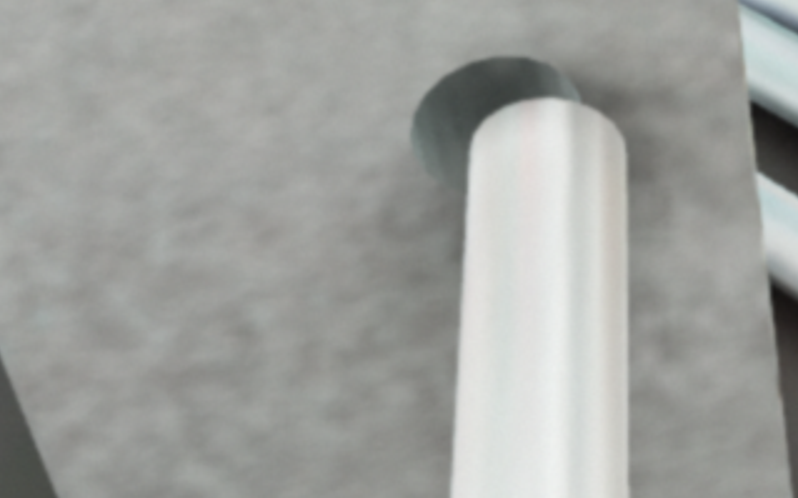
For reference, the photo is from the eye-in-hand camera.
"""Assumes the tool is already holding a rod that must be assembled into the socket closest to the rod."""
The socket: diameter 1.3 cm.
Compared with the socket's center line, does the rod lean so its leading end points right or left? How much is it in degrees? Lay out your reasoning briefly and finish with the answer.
Leading end at (547, 152)
20 mm back along its center line: (542, 361)
If it were straight, that would be at (603, 334)
The difference has a component of 66.2 px left
At about 14.76 px/mm, that's 66.2 / 14.76 = 4.5 mm
Its rear end leans asin(4.5 / 20) = 13° that way, so its leading end points right
Answer: right, 13°
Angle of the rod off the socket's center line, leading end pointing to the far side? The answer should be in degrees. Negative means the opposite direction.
-4
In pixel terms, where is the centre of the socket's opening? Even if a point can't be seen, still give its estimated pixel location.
(496, 126)
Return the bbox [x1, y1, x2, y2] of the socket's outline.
[410, 56, 582, 193]
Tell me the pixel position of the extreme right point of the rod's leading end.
(625, 142)
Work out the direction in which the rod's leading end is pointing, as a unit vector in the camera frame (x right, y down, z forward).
[0.11, -0.73, 0.68]
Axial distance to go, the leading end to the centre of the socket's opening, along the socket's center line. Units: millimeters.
3.7 mm
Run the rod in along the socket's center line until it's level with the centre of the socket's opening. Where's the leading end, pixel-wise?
(538, 121)
